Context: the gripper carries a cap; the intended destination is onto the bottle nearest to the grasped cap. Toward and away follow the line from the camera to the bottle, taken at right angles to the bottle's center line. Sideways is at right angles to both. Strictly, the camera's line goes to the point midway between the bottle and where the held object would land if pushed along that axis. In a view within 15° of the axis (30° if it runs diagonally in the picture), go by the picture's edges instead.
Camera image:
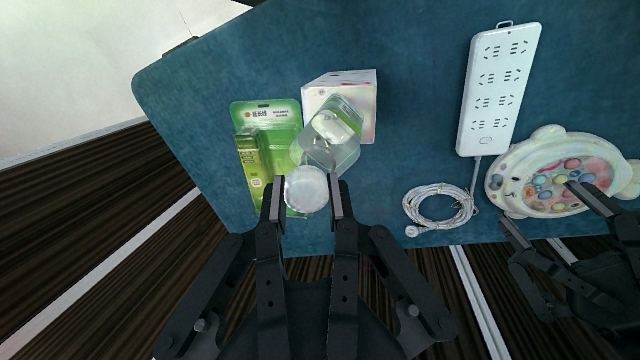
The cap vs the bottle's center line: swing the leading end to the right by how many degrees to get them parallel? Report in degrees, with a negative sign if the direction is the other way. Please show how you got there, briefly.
Leading end at (306, 182)
10 mm back along its center line: (306, 191)
If it were straight, that would be at (302, 189)
The difference has a component of 3.7 px to the right
At about 1.39 px/mm, that's 3.7 / 1.39 = 2.7 mm
Its back end leans asin(2.7 / 10) = 16° that way, so its leading end points to the left
=> 16
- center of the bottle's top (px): (318, 163)
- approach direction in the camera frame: [0.20, -0.52, 0.83]
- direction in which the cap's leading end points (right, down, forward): [-0.06, -0.60, 0.80]
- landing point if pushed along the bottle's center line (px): (315, 163)
